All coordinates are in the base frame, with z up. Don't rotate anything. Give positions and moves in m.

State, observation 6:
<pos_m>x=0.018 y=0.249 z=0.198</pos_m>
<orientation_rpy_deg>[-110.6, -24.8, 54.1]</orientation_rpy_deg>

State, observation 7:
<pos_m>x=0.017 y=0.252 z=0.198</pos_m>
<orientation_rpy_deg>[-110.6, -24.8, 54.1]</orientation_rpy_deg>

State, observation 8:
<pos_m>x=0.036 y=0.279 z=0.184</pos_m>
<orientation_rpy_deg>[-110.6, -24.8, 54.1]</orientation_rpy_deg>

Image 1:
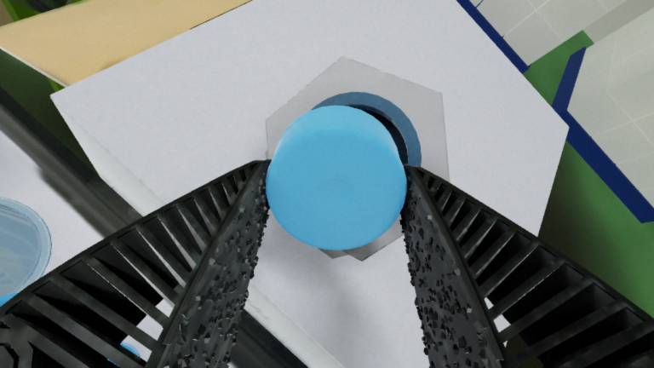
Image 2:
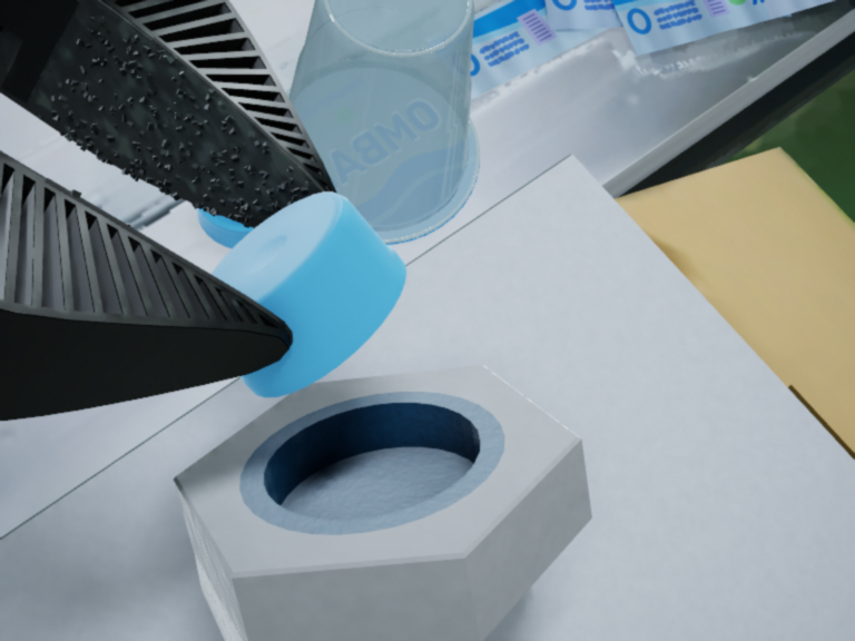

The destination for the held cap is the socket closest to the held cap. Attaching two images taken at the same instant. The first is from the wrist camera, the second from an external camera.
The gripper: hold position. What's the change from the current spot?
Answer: x=0.000 y=0.000 z=0.000
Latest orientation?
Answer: [-110.6, -24.8, 54.1]
